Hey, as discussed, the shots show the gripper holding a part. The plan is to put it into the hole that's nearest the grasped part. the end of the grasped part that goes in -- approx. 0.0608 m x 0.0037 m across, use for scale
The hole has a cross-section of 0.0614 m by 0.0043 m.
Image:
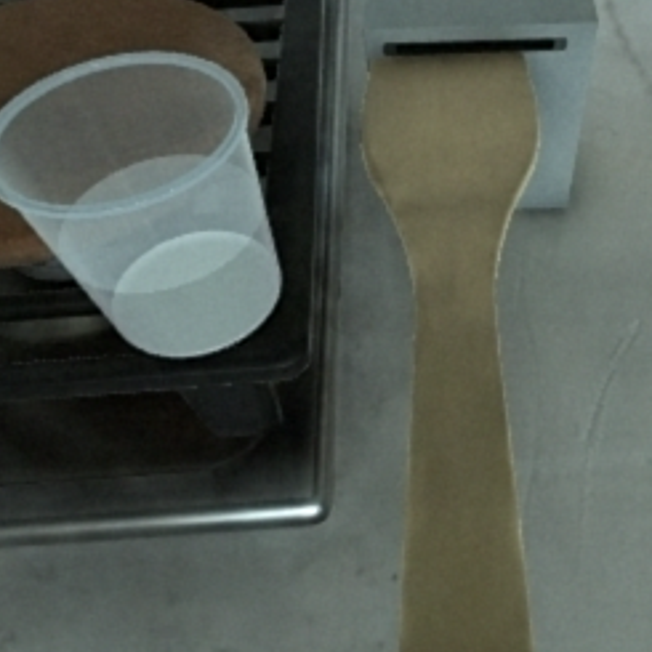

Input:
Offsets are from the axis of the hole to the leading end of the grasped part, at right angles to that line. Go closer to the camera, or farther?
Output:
Closer.

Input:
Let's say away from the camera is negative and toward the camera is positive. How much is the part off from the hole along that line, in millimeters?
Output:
-2.9 mm

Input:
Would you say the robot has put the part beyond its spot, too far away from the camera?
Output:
Yes

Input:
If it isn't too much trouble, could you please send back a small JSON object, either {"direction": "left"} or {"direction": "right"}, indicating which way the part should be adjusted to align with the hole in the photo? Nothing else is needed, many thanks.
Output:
{"direction": "right"}

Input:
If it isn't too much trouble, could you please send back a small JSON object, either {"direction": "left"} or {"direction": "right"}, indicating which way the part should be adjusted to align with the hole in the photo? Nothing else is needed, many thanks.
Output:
{"direction": "right"}

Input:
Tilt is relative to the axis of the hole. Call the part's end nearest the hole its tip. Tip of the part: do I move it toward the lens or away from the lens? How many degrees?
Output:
Toward the lens, 4.3°

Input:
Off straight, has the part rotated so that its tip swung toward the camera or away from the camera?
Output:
Away from the camera

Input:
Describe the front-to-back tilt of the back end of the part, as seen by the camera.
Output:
Leaning toward the camera
